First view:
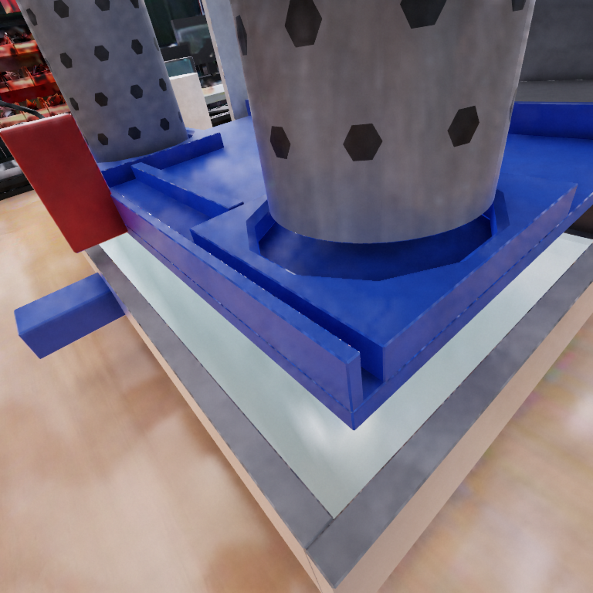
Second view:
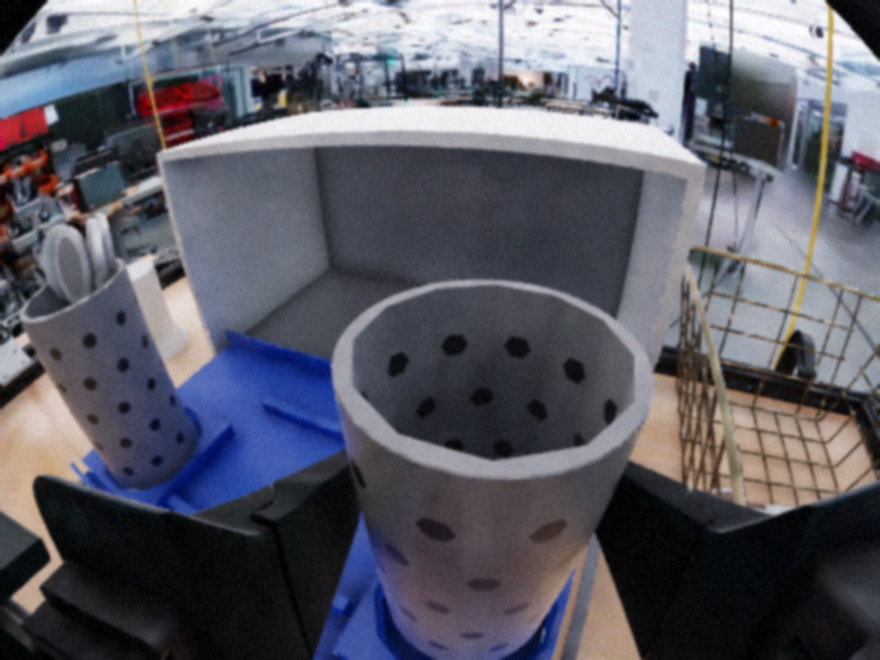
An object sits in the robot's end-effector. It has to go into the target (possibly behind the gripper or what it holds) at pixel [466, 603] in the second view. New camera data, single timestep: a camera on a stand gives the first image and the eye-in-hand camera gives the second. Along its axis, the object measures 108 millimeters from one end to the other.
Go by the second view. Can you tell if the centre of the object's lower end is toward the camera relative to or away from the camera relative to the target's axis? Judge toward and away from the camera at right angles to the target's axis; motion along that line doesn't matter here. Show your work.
The second view: bottom at (467, 591), target at (466, 603)
The first view: bottom at (374, 192), target at (366, 207)
Let g be the gap along the axis, d the offset away from the second view's camera, and s the offset to the right in the second view
s ≈ 0.2 mm
In the second view it looks 4.8 mm out along the axis: 0.32 g + 0.95 d = 4.8
In the first view it looks 3.8 mm out along the axis: 0.91 g + 0.36 d - 0.19 s = 3.8
Solving: g = 2.6 mm, d = 4.2 mm
Final answer: away

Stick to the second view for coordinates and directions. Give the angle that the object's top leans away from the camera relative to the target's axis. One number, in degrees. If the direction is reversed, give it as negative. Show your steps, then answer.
If it were straight, the object would be seen about 21° from end-on
It's seen about 22° from end-on
Its top leans 22 - 21 = 1° away from the camera, so its bottom points toward the camera
Final answer: 1

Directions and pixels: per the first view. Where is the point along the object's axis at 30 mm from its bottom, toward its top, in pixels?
(373, 61)

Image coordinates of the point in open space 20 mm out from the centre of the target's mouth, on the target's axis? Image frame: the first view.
(363, 128)

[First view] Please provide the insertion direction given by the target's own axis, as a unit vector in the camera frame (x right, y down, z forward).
[0.16, 0.78, 0.60]

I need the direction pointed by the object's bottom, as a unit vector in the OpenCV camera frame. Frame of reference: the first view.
[0.13, 0.80, 0.59]

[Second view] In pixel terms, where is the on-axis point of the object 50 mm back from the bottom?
(476, 523)

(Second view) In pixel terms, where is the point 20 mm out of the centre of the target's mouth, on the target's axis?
(468, 585)

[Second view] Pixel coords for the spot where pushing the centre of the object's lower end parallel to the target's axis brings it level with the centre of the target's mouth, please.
(467, 593)

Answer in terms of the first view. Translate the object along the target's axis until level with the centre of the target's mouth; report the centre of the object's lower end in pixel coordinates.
(374, 201)
